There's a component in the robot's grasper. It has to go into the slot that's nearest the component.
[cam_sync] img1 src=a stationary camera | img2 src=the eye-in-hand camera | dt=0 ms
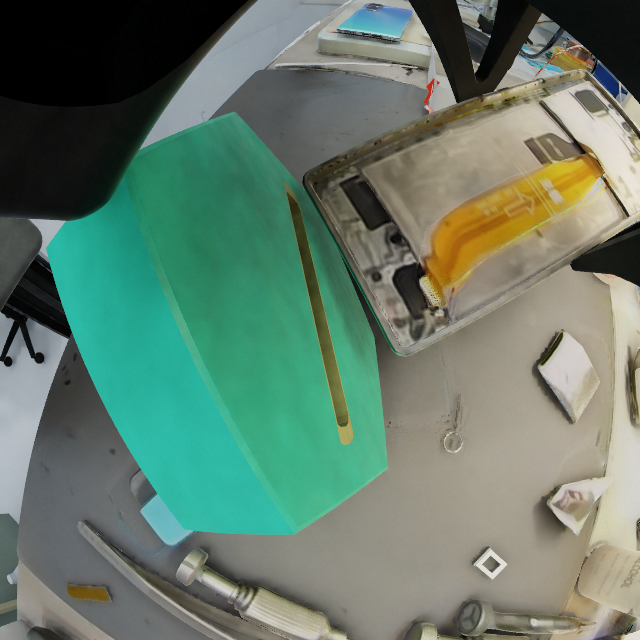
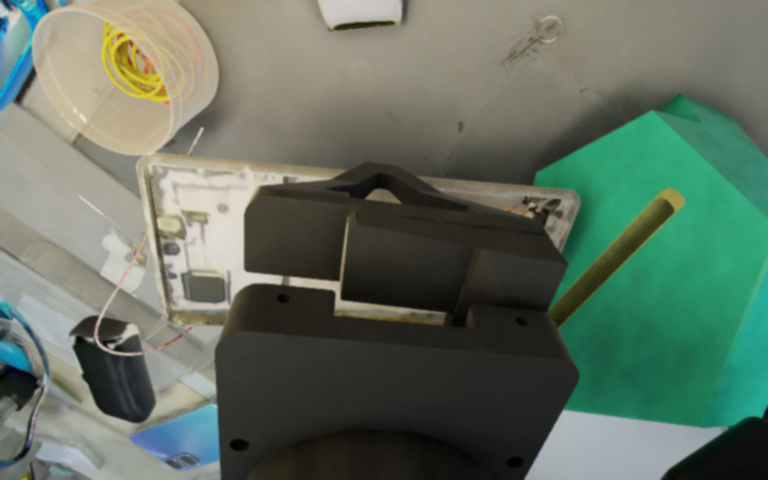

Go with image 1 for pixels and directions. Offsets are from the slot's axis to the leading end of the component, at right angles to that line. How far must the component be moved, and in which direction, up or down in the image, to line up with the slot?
6 mm down
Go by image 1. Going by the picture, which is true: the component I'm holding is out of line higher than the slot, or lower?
higher
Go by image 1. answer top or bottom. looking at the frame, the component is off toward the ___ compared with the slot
top
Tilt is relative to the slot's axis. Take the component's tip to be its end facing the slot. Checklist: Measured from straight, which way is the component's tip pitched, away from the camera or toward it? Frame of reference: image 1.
The tip is pitched 12° toward the camera.
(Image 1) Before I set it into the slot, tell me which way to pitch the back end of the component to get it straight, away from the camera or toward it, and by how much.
Toward the camera by 12°
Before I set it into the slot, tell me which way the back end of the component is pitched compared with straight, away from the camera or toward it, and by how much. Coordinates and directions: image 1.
Away from the camera by 12°
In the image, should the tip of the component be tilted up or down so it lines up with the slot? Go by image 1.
up
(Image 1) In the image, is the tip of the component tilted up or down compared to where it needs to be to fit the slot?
down
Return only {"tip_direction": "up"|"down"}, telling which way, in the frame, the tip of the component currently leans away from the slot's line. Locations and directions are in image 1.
{"tip_direction": "down"}
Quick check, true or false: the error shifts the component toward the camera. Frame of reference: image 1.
False
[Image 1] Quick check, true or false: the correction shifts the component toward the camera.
True
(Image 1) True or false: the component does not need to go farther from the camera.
True
